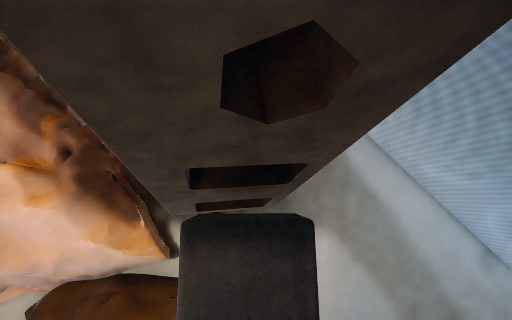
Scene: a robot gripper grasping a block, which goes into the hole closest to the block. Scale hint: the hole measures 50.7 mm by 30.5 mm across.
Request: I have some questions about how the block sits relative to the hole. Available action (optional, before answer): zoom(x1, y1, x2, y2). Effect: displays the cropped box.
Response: zoom(90, 70, 340, 320)
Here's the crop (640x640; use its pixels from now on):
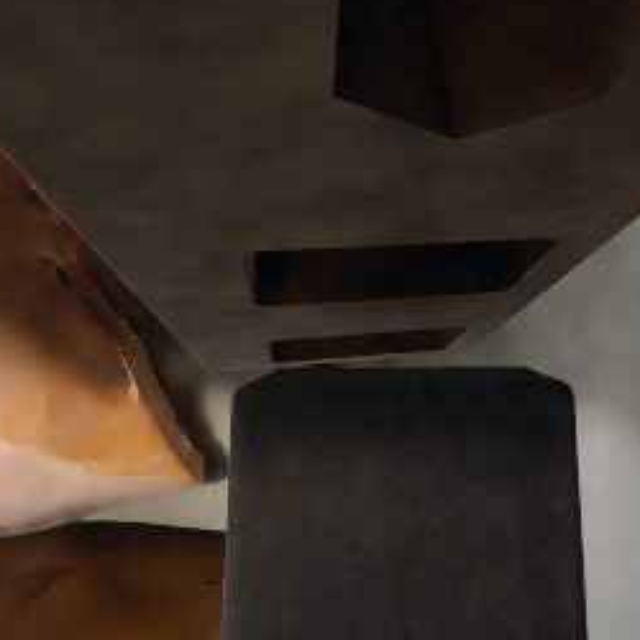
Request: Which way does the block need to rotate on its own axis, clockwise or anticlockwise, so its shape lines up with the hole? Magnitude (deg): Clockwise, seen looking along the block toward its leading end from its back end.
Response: Clockwise, 8 deg
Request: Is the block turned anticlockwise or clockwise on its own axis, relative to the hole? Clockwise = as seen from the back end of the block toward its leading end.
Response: Anticlockwise
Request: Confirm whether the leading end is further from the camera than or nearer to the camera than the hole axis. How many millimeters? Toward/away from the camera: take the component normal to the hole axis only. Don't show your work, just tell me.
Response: Nearer, 2 mm
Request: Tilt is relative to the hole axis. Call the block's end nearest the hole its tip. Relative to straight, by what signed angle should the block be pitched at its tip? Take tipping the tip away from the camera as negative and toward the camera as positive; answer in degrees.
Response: -13°
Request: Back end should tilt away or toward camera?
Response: toward
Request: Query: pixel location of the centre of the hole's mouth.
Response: [396, 275]
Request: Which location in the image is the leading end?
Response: [404, 372]
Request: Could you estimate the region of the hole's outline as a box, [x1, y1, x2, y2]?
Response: [238, 237, 562, 307]
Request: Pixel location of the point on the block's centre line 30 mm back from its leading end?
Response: [405, 569]
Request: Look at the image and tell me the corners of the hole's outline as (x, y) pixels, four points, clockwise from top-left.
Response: [238, 251], [562, 237], [505, 291], [255, 307]
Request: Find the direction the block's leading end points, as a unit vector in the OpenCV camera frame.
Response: [-0.01, -0.99, 0.15]
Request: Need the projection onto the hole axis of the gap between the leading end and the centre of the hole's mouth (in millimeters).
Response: 17 mm
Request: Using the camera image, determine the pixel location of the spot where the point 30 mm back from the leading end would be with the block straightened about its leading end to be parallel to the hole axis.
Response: [424, 581]
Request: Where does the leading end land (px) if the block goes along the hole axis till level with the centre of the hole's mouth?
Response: [394, 273]
